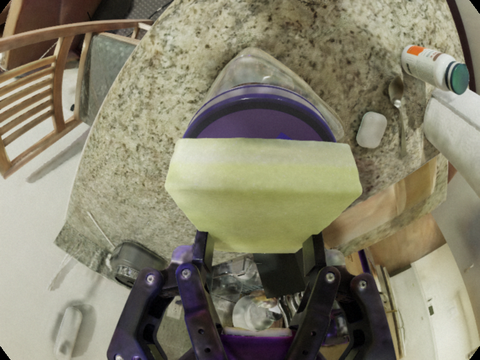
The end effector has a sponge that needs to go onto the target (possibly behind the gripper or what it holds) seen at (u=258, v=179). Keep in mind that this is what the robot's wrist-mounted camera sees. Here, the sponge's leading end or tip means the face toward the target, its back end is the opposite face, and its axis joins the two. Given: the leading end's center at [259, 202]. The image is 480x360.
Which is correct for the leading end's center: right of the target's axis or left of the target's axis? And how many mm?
0 mm
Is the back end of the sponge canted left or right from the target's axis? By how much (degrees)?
Left, 1°
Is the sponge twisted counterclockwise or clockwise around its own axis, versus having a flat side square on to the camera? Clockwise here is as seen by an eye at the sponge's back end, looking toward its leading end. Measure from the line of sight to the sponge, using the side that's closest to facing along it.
Clockwise
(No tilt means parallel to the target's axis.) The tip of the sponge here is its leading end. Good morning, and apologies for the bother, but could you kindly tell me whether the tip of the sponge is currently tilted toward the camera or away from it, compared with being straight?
Toward
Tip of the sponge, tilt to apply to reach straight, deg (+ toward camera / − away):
-20°
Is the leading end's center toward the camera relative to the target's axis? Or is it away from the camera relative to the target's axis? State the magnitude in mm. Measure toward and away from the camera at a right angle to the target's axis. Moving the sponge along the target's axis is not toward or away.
Away, 1 mm
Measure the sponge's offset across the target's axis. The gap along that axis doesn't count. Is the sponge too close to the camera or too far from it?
Too far
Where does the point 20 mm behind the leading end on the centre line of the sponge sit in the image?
[258, 234]
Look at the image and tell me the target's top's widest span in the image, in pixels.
162 px
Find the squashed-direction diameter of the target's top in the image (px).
131 px
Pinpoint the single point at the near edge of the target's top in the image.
[257, 96]
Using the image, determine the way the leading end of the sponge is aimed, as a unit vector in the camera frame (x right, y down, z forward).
[0.06, -0.86, 0.50]
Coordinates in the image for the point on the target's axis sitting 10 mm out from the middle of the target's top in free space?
[258, 189]
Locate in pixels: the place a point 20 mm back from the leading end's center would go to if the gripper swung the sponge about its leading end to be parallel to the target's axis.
[259, 229]
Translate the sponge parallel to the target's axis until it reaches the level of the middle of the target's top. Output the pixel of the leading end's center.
[259, 180]
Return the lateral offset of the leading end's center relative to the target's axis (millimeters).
2 mm
